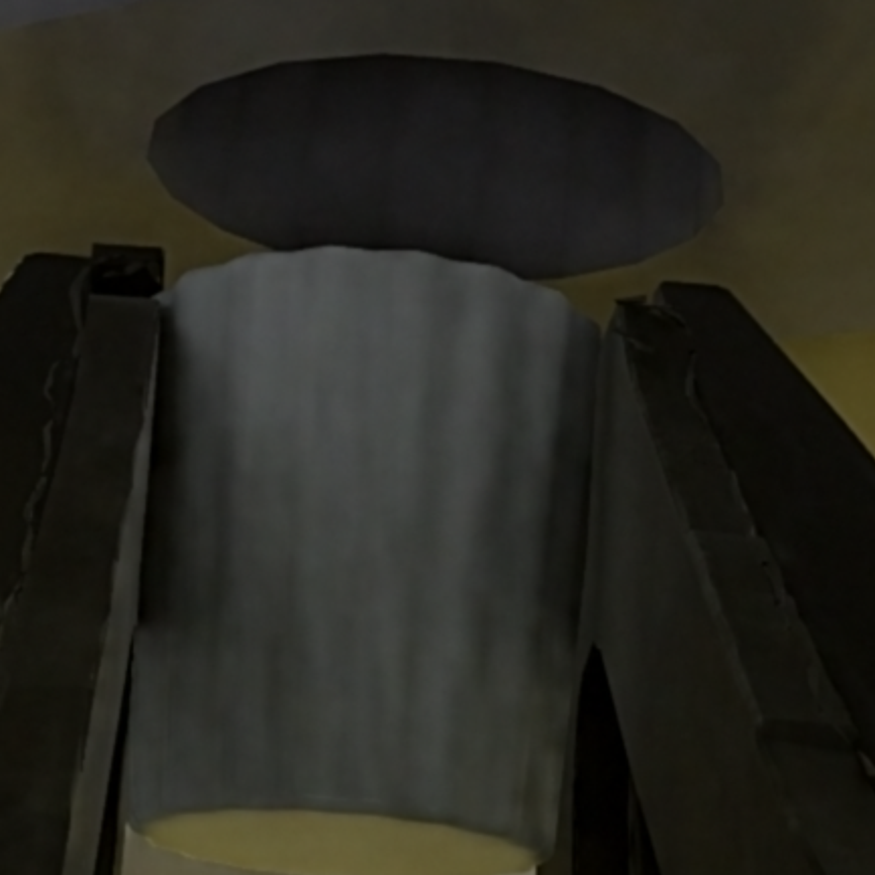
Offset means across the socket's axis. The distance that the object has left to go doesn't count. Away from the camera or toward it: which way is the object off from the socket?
away
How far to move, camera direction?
4 mm toward the camera.
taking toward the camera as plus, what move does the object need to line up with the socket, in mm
+4 mm
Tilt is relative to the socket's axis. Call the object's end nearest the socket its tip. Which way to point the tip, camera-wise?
Toward the camera.
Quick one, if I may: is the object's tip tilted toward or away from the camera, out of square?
Away
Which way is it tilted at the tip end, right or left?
left
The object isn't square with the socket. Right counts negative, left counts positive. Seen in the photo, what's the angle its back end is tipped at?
-1.7°
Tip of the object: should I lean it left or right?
Right.
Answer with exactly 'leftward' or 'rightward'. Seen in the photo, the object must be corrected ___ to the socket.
rightward
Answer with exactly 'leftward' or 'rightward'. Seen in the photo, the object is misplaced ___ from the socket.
leftward
